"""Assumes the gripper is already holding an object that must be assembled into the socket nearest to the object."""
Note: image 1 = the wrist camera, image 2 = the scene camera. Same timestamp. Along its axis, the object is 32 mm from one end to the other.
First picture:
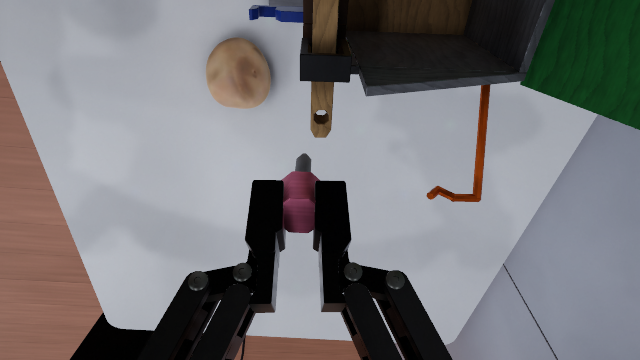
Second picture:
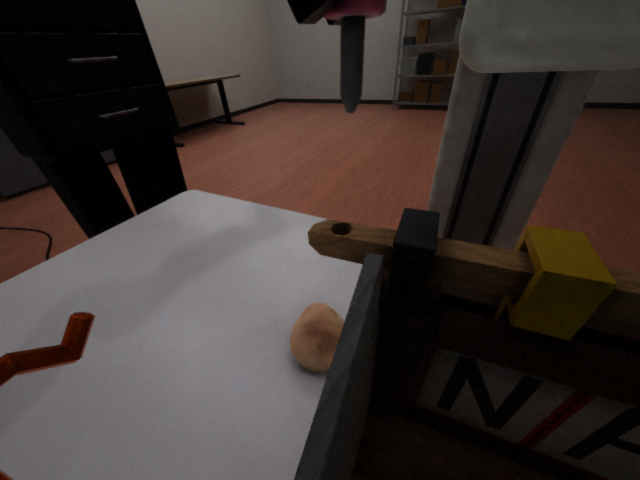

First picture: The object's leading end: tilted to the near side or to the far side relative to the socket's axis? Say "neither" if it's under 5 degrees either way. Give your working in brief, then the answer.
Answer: If it were straight, the object would be seen about 31° from end-on
It's seen about 31° from end-on
Its tail end leans 31 - 31 = 0°
Answer: neither

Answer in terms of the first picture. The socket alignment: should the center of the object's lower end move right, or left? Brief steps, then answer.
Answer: Leading end at (304, 155), socket at (321, 117)
Gap along the axis ≈ 32.2 mm
Pushed straight in, it lands at (306, 115)
Its miss has a component of 15.2 px left
Scale that way ≈ 2.38 px/mm
Offset = 15.2 / 2.38 = 6.4 mm
Answer: Right

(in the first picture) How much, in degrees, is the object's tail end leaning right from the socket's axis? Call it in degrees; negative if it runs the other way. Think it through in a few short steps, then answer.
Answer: Leading end at (304, 155)
30 mm back along its center line: (299, 212)
If it were straight, that would be at (301, 213)
The difference has a component of 2.6 px left
At about 3.68 px/mm, that's 2.6 / 3.68 = 0.7 mm
Its tail end leans asin(0.7 / 30) = 1° that way, so its leading end points right
Answer: -1

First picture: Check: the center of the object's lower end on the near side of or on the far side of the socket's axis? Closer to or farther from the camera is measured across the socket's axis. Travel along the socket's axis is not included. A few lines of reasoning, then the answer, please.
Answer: The first picture: leading end at (304, 155), socket at (321, 117)
The second picture: leading end at (350, 112), socket at (341, 228)
Let g be the gap along the axis, d the offset away from the first picture's camera, and s the offset to the right in the first picture
s ≈ -6.4 mm
In the first picture it looks 12.7 mm out along the axis: 0.42 g + 0.9 d + 0.05 s = 12.7
In the second picture it looks 30.0 mm out along the axis: 0.83 g + 0.17 d - 0.53 s = 30.0
Solving: g = 32.2 mm, d = -0.5 mm
Answer: Near side
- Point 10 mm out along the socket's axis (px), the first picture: (321, 128)
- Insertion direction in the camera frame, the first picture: [-0.01, -0.58, 0.81]
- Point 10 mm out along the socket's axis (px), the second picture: (341, 200)
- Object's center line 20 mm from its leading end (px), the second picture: (353, 10)
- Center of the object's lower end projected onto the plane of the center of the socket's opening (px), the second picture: (349, 218)
